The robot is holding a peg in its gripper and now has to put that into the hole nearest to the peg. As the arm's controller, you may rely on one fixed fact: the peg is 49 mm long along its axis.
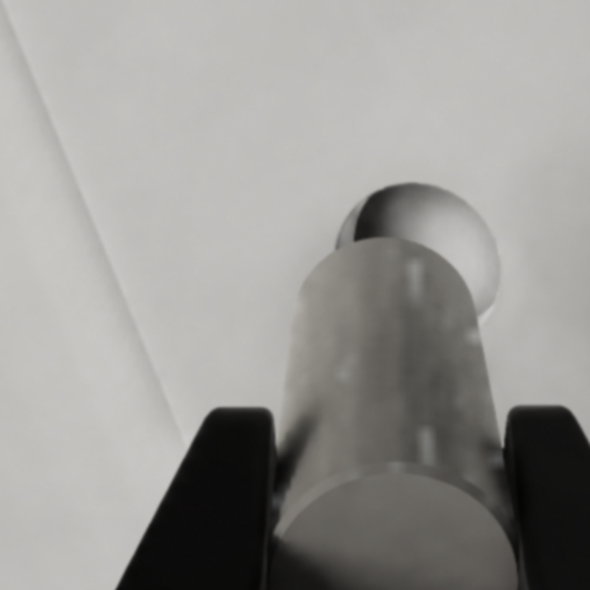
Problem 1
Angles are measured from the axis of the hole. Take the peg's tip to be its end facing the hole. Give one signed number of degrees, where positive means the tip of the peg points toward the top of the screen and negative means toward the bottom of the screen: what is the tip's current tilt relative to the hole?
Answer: 2

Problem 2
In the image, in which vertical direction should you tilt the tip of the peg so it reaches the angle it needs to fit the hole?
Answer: Down

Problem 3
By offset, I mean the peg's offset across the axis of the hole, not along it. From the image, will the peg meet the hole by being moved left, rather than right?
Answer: Yes

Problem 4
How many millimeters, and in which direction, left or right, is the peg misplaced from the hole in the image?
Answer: 2.8 mm, right

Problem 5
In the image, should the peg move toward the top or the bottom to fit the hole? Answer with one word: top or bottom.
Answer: bottom

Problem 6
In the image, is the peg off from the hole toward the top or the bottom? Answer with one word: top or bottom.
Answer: top

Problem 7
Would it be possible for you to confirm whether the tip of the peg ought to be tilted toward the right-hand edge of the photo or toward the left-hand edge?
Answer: It ought to be tilted toward the right-hand edge.

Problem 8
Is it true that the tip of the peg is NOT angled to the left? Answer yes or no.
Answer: no
